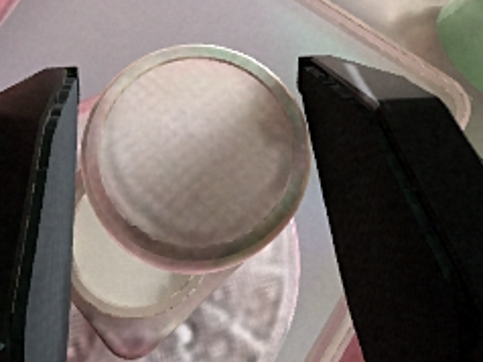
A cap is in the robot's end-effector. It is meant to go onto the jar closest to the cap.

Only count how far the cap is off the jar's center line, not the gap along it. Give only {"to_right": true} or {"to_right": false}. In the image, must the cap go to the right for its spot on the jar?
{"to_right": false}
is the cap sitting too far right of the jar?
yes
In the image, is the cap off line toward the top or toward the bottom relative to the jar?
Toward the top
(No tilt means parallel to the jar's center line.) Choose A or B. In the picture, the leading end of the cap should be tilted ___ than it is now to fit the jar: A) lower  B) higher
B
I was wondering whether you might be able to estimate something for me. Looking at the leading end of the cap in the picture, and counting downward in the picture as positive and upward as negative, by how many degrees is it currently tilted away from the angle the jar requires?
+11°
